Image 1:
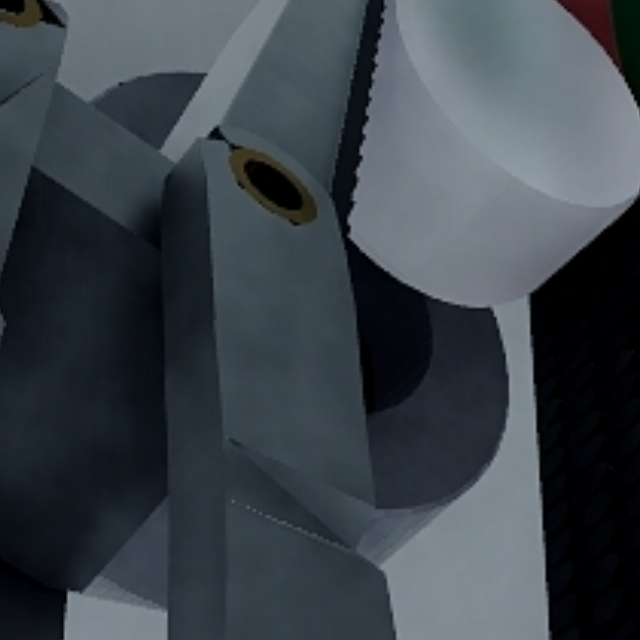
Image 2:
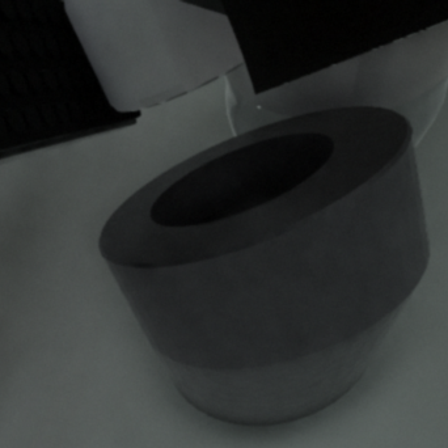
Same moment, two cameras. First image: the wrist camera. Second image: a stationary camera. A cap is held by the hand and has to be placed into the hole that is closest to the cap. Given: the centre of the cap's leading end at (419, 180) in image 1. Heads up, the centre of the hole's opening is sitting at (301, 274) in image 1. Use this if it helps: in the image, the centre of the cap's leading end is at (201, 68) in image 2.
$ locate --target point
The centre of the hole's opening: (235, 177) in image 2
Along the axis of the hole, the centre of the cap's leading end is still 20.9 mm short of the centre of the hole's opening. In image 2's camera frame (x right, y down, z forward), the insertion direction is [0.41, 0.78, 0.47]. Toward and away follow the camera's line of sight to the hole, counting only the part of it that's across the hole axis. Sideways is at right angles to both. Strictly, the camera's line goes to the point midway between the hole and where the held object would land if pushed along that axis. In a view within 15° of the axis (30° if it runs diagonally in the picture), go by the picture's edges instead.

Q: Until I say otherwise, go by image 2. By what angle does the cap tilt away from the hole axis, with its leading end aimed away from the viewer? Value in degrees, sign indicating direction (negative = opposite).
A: 3

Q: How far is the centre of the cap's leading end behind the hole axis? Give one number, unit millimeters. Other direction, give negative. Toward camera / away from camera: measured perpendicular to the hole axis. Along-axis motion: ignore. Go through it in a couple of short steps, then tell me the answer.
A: Image 2: leading end at (201, 68), hole at (235, 177)
Image 1: leading end at (419, 180), hole at (301, 274)
Let g be the gap along the axis, d the offset away from image 2's camera, and s the offset to the right in image 2
s ≈ 0.7 mm
In image 2 it looks 19.0 mm out along the axis: 0.95 g + 0.31 d = 19.0
In image 1 it looks 2.0 mm across the axis (right is positive): -0.52 d + 0.85 s = 2.0
Solving: g = 20.9 mm, d = -2.7 mm
So: -2.7
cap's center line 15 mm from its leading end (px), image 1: (506, 95)
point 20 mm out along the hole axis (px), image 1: (407, 165)
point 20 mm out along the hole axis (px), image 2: (199, 73)
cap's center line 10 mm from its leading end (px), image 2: (179, 4)
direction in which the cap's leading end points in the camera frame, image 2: [0.43, 0.75, 0.51]
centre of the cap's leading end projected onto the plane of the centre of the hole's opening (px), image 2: (240, 180)
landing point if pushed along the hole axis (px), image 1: (307, 295)
